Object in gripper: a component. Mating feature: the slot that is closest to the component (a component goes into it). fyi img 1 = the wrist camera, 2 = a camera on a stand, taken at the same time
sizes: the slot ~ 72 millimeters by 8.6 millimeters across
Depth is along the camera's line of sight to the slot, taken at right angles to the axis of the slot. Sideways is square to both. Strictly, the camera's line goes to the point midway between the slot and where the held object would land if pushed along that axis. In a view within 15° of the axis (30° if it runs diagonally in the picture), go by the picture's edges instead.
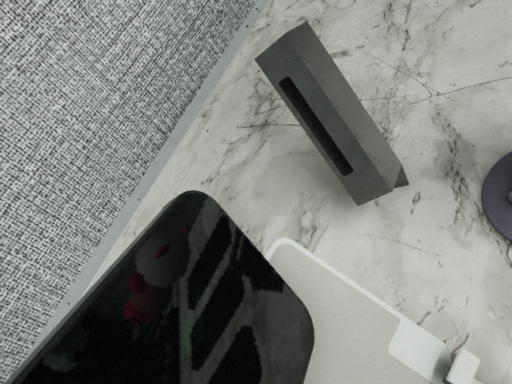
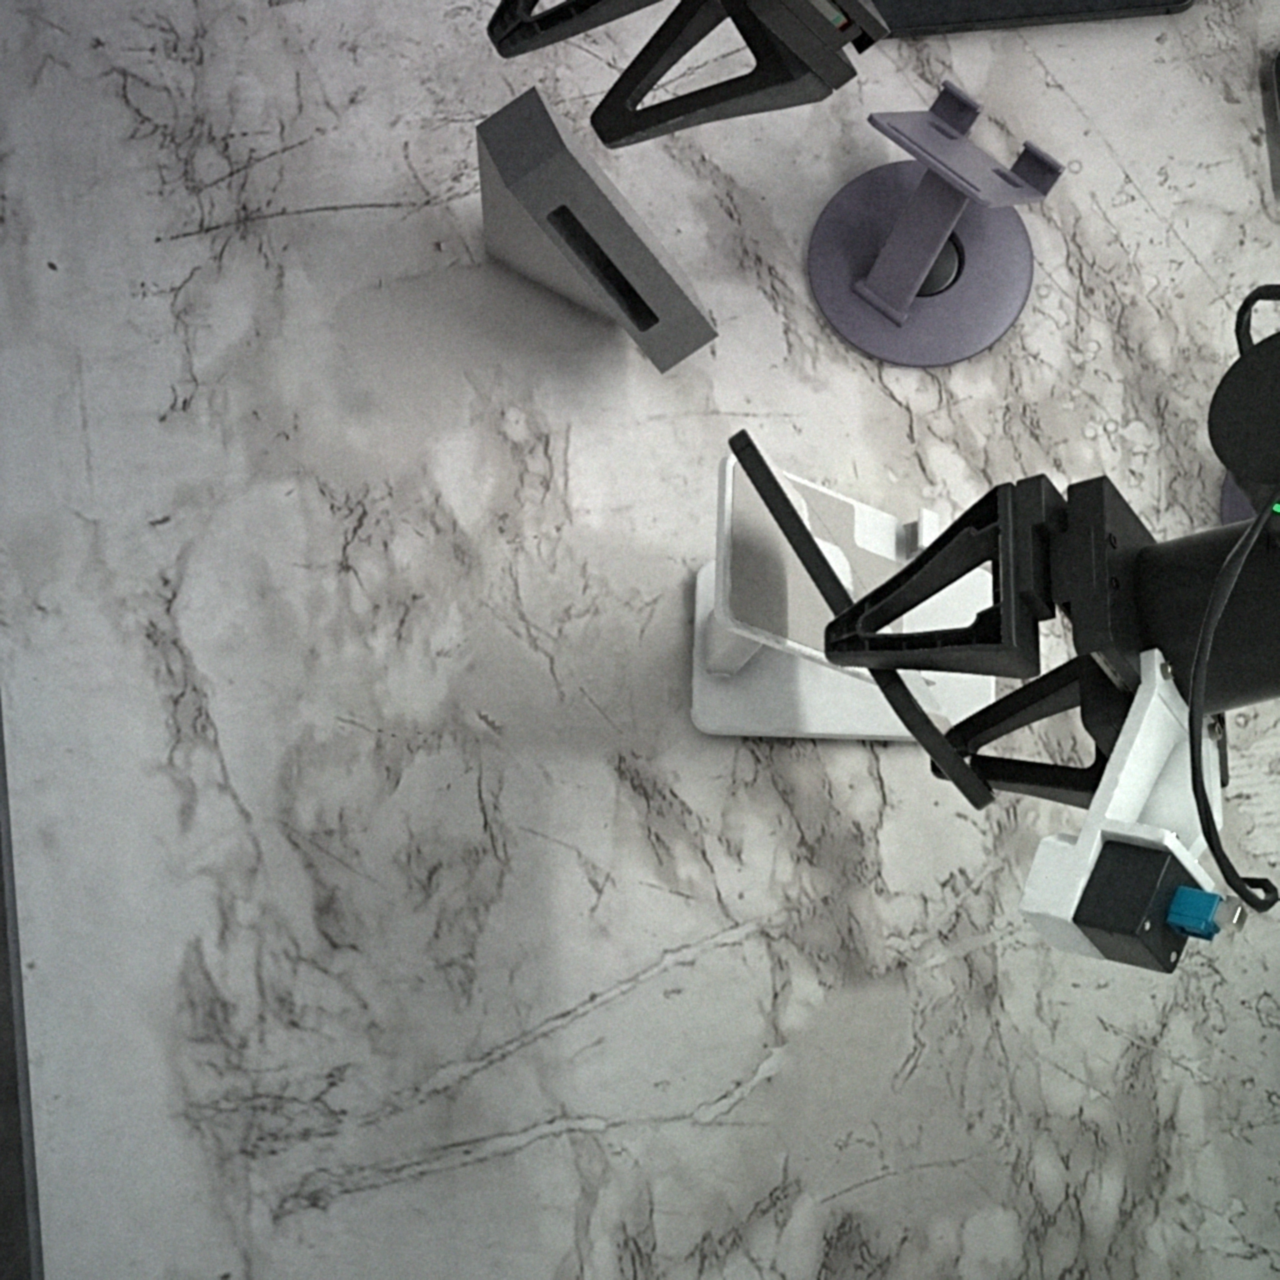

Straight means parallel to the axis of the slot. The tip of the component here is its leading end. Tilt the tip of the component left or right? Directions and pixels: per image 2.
Right

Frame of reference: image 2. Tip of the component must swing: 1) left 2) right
2

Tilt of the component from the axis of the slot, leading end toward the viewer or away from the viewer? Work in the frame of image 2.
toward
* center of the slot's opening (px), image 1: (316, 127)
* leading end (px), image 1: (255, 256)
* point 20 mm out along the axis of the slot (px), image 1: (306, 140)
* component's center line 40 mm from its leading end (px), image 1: (207, 350)
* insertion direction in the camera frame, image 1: [0.41, -0.49, 0.77]
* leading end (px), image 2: (771, 476)
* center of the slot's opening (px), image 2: (603, 269)
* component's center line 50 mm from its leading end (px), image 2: (830, 571)
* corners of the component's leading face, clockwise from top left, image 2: (725, 438), (744, 424), (816, 513), (798, 526)
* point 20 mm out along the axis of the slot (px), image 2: (620, 302)
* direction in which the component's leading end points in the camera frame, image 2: [-0.38, -0.66, 0.65]
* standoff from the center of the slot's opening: 130.4 mm
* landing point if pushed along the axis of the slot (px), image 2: (652, 252)
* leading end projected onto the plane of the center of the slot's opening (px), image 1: (346, 122)

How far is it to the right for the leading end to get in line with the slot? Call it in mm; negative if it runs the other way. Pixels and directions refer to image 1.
-17.8

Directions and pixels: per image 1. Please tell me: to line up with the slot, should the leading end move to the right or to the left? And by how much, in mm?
left, 17.8 mm

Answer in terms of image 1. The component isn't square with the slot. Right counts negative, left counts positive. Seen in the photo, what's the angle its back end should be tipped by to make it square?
5°

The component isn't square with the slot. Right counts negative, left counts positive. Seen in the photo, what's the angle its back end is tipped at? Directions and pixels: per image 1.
-5°
